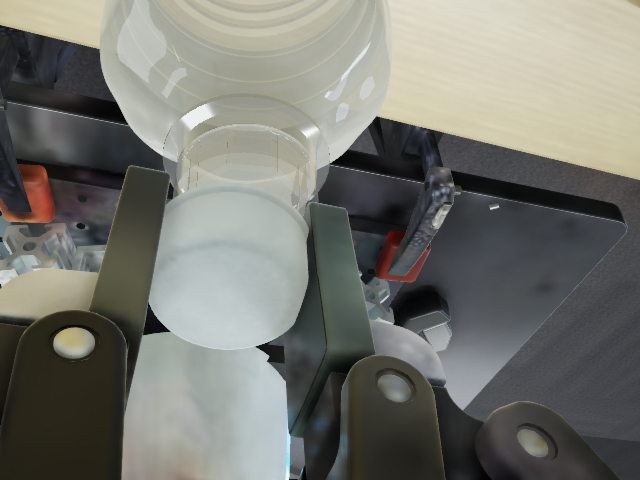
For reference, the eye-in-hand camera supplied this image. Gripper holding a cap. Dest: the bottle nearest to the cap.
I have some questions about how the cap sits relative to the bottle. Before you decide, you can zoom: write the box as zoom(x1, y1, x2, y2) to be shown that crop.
zoom(140, 110, 380, 350)
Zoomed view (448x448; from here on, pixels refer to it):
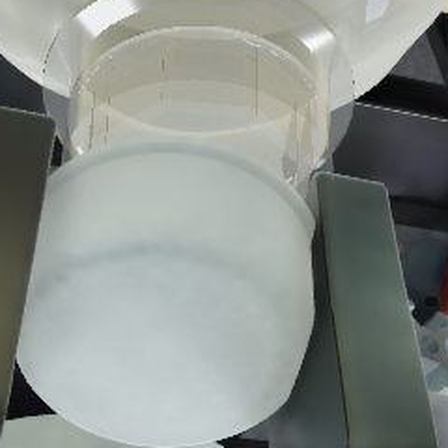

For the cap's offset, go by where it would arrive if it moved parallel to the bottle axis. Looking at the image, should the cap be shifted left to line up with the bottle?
No

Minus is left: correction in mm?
2.4 mm

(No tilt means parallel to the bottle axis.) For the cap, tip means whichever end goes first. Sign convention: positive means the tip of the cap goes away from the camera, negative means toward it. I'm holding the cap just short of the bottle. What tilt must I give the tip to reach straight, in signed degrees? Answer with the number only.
-11

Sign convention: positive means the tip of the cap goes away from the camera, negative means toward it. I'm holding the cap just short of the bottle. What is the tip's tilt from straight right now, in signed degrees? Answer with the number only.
11

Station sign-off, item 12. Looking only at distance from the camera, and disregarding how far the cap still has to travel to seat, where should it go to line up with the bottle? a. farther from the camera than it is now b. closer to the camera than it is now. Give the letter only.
b

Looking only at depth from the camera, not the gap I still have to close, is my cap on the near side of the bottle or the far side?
It's on the far side.

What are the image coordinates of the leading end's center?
(169, 261)

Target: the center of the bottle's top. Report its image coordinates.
(198, 183)

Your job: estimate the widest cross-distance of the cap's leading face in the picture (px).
307 px

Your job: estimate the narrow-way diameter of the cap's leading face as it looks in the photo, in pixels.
238 px

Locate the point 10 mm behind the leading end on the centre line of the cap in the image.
(166, 332)

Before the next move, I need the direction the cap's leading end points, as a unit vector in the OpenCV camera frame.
[-0.07, -0.61, 0.79]

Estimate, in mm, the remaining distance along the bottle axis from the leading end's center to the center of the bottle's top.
4.0 mm

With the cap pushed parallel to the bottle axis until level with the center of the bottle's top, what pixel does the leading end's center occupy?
(171, 230)

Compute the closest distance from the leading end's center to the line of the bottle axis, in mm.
7.2 mm
